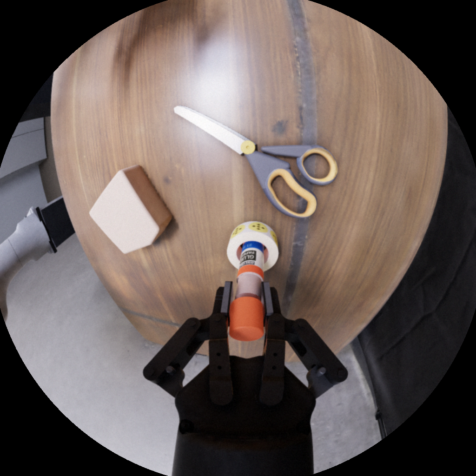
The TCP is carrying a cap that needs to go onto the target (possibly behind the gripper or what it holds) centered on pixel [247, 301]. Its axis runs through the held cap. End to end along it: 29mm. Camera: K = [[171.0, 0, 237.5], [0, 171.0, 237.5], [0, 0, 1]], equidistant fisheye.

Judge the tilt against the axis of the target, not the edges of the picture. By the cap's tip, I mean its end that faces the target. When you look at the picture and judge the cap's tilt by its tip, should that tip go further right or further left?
The tip should go further right.
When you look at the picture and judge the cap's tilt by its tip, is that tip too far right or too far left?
The tip is too far left.
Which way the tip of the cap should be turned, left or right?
It should be turned to the right.
